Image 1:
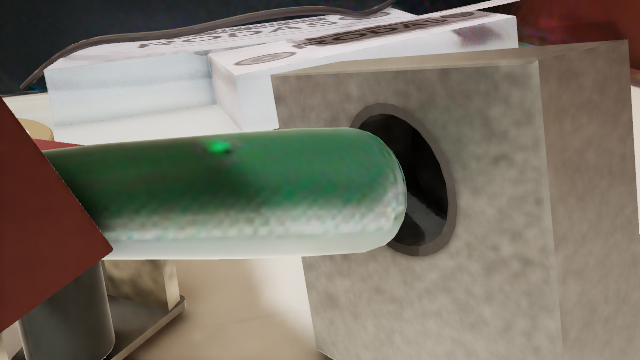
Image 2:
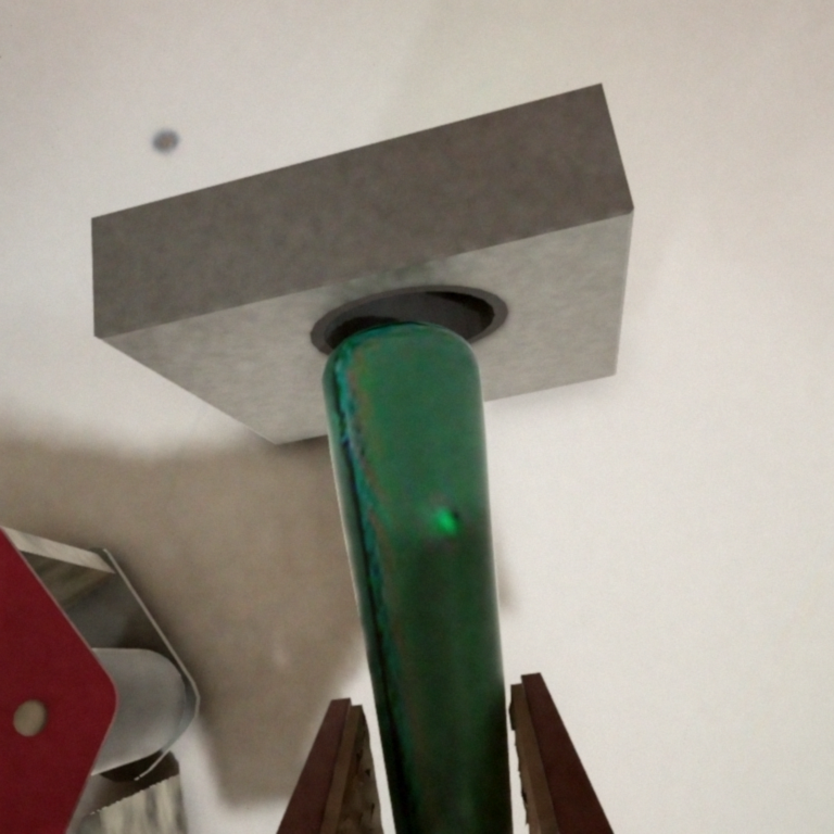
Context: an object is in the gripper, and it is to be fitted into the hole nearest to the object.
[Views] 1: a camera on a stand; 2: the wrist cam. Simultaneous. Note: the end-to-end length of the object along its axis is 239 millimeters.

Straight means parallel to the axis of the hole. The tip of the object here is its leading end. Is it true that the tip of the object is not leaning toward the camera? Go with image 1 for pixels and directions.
Yes
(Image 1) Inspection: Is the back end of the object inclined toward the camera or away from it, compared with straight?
The back end is inclined 4° toward the camera.
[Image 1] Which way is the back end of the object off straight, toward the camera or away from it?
Toward the camera, by 4°.
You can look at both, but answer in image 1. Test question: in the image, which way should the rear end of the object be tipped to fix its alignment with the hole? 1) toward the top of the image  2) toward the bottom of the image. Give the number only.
2
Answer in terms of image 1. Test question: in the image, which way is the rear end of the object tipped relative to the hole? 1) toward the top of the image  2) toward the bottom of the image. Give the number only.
1
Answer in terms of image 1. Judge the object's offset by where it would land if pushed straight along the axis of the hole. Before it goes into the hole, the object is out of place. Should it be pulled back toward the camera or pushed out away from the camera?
Pulled back
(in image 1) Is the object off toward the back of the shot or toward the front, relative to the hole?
Toward the back
